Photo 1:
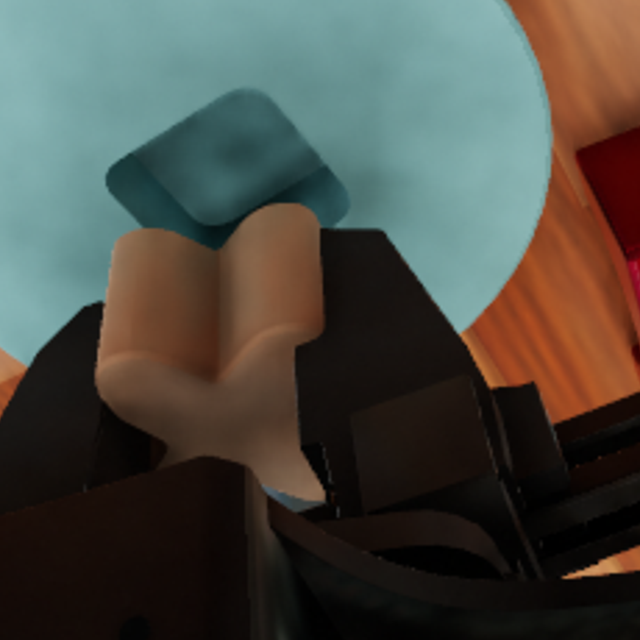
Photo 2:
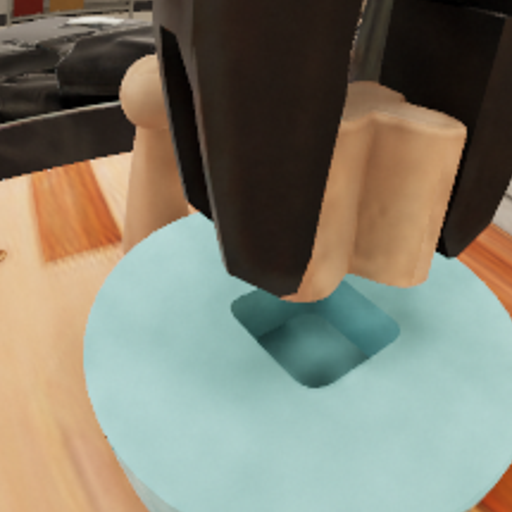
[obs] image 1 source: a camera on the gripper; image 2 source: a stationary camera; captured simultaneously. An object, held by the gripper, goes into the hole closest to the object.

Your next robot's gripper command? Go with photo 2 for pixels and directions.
Tilt the object's back end 3° right and 4° toward the camera, pivoting on its leading end. Roll it 23° counterclockwise, as seen from its back end. Move the object 3 mm away from the camera. Then push it straight in.

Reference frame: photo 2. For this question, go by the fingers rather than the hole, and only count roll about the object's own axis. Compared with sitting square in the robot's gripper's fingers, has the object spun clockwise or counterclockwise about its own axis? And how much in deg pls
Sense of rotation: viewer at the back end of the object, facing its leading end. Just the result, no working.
clockwise, 10°
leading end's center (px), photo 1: (232, 301)
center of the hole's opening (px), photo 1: (229, 193)
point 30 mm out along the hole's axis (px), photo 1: (239, 339)
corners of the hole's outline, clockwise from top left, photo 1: (93, 176), (251, 74), (362, 208), (211, 297)
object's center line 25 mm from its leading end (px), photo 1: (235, 435)
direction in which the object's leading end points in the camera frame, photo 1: [-0.07, -0.43, 0.90]
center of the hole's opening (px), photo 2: (316, 319)
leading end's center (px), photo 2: (331, 246)
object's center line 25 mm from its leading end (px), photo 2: (354, 97)
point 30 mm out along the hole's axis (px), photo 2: (341, 184)
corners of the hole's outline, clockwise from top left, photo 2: (222, 304), (320, 260), (408, 331), (312, 397)
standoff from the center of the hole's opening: 20 mm
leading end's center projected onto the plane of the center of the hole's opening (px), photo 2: (316, 329)
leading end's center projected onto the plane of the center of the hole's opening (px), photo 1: (227, 209)

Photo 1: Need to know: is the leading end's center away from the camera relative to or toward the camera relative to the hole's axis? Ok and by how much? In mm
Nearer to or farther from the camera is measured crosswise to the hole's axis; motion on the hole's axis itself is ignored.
away, 3 mm

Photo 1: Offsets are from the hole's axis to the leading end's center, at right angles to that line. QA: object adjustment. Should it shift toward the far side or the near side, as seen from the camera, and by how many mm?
Near side, 3 mm
